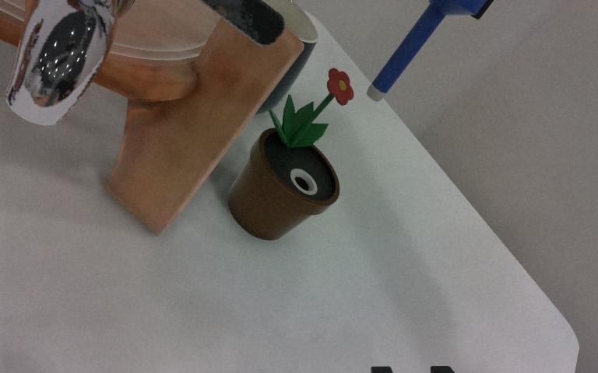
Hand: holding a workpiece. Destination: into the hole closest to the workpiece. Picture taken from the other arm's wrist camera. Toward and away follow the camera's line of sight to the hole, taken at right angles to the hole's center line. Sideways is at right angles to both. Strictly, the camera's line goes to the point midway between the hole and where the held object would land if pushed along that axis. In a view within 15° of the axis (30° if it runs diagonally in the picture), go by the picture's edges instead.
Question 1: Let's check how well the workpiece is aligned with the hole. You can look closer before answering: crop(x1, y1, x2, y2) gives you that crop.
crop(240, 40, 470, 270)
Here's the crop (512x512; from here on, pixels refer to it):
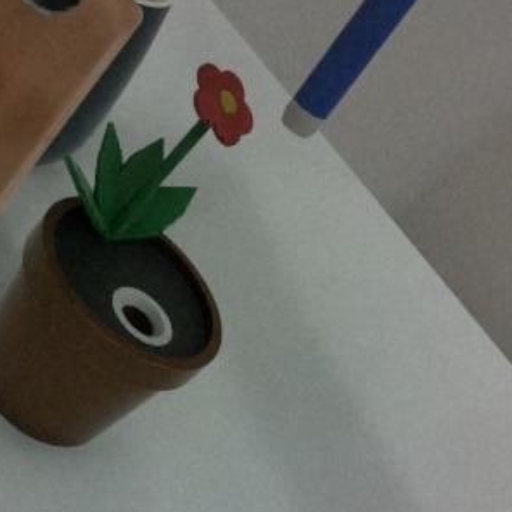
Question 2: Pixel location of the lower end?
(294, 127)
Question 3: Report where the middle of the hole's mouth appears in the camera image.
(142, 315)
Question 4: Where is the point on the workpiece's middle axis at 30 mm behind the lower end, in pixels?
(365, 32)
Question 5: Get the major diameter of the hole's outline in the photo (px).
51 px
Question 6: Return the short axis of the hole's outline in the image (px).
27 px
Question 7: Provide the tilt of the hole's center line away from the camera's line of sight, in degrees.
58 degrees
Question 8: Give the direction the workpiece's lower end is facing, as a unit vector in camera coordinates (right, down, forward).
[-0.49, 0.67, 0.55]
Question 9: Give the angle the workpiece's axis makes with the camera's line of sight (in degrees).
72 degrees
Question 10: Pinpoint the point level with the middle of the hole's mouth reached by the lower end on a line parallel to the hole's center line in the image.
(138, 291)
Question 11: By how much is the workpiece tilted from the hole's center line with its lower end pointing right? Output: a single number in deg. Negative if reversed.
7
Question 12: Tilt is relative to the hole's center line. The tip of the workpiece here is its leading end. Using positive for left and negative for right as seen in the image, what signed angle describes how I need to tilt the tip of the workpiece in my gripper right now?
7°
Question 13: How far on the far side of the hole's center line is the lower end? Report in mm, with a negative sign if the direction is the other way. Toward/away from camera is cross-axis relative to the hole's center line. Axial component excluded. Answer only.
8.1
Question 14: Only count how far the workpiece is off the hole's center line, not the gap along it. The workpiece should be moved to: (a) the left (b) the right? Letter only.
b
